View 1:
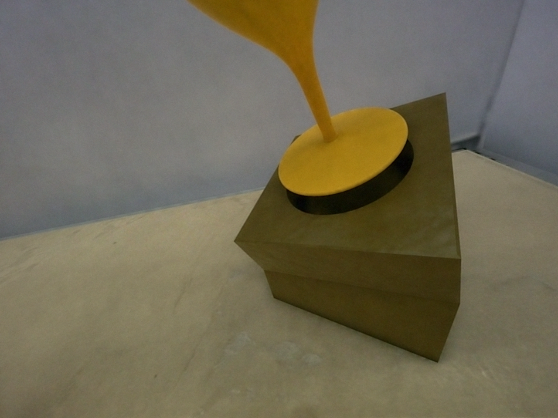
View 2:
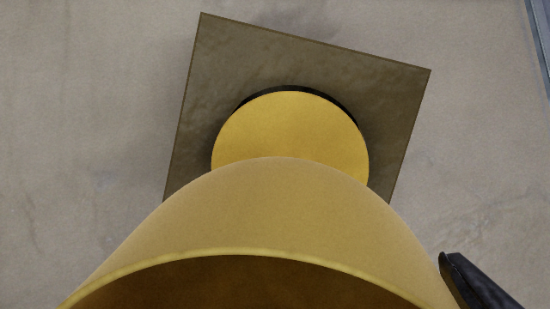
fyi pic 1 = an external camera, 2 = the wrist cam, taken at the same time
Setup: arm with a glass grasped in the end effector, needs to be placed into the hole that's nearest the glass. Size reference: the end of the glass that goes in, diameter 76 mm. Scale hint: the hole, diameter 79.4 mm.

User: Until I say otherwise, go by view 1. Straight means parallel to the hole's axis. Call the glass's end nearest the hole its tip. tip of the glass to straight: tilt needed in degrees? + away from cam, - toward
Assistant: -4°
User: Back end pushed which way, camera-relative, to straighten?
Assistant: Away from the camera.
